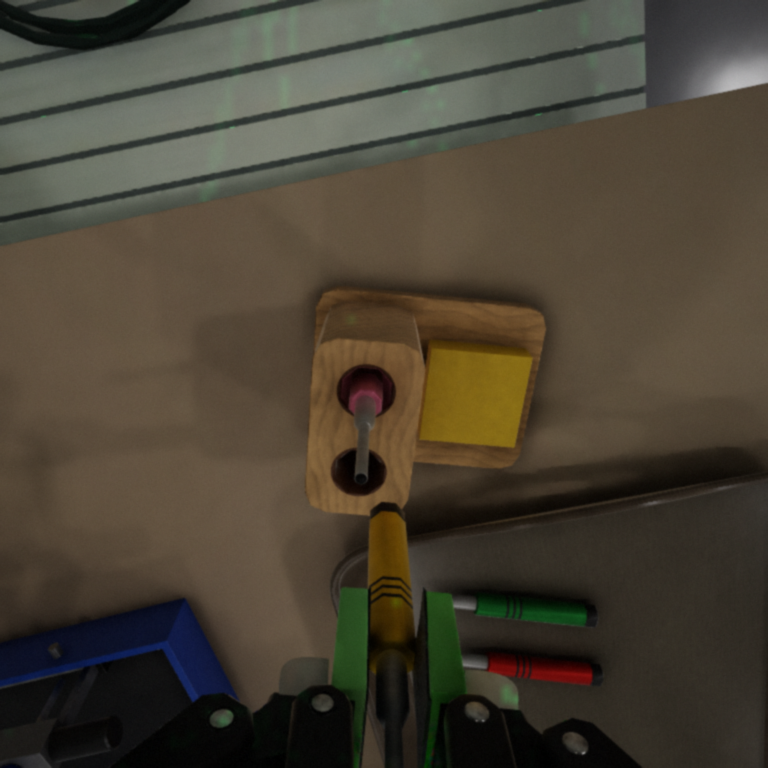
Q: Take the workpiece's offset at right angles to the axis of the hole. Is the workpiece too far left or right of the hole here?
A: right

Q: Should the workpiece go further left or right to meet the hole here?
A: left

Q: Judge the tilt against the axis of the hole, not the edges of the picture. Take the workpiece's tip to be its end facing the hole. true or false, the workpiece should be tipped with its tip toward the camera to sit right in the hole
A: true

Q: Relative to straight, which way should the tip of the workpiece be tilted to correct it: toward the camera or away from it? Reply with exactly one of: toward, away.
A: toward
